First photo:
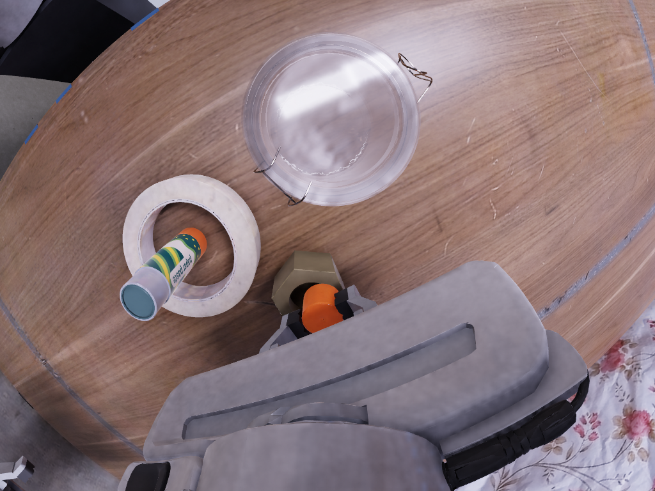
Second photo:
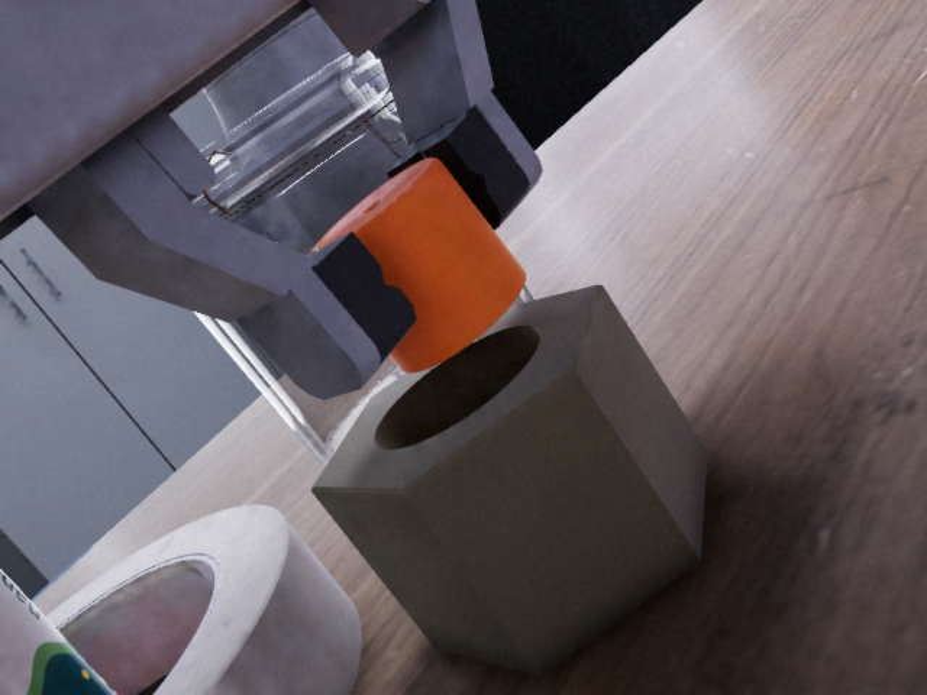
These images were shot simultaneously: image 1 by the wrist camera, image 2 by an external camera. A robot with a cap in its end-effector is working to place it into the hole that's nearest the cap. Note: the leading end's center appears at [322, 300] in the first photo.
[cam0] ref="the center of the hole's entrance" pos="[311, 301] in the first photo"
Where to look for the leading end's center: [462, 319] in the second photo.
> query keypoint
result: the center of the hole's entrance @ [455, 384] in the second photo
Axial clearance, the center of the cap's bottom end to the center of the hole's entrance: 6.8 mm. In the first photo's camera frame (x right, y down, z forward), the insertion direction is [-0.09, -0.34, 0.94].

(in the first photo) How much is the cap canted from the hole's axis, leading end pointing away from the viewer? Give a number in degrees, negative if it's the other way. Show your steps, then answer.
Leading end at [322, 300]
20 mm back along its center line: [322, 316]
If it were straight, that would be at [324, 315]
The difference has a component of 0.4 px away from the viewer
At about 1.27 px/mm, that's 0.4 / 1.27 = 0.3 mm
Its back end leans asin(0.3 / 20) = 1° that way, so its leading end points toward the viewer
So: -1

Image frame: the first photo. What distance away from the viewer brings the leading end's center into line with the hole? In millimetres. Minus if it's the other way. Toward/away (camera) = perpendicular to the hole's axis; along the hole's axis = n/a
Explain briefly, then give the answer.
The first photo: leading end at [322, 300], hole at [311, 301]
The second photo: leading end at [462, 319], hole at [455, 384]
Let g be the gap along the axis, d the offset away from the first photo's camera, and s the offset to the right in the first photo
s ≈ 8.3 mm
In the first photo it looks -0.7 mm out along the axis: 0.52 g + 0.86 d - 0.03 s = -0.7
In the second photo it looks 8.3 mm out along the axis: 0.96 g - 0.29 d + 0.06 s = 8.3
Solving: g = 6.7 mm, d = -4.6 mm
So: 4.6

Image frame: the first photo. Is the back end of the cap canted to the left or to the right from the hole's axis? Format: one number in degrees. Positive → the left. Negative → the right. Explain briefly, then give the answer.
Leading end at [322, 300]
20 mm back along its center line: [322, 316]
If it were straight, that would be at [324, 315]
The difference has a component of 2.4 px to the left
At about 1.55 px/mm, that's 2.4 / 1.55 = 1.5 mm
Its back end leans asin(1.5 / 20) = 4° that way, so its leading end points to the right
So: 4
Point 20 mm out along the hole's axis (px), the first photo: [312, 317]
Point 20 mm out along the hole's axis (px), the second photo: [386, 285]
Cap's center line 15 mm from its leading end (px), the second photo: [406, 250]
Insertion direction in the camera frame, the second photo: [0.55, 0.79, 0.27]
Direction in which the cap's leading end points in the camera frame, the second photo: [0.60, 0.74, 0.30]
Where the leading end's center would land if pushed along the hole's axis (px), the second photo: [484, 351]
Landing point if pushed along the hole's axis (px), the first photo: [321, 295]
